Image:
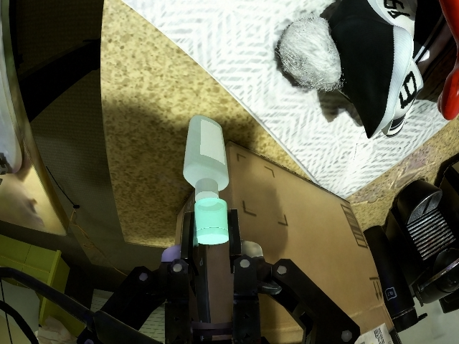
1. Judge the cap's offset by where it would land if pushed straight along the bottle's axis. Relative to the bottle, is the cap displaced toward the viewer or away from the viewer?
Toward the viewer

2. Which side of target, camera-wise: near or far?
Near.

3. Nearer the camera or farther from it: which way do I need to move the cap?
Farther from it.

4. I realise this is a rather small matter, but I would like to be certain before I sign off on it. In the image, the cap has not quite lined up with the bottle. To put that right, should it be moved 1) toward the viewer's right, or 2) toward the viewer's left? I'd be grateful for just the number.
2

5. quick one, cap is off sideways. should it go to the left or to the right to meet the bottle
to the left

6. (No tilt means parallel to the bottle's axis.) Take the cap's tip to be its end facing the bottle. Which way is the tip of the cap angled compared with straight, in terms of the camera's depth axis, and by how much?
Toward the camera, 12.6°
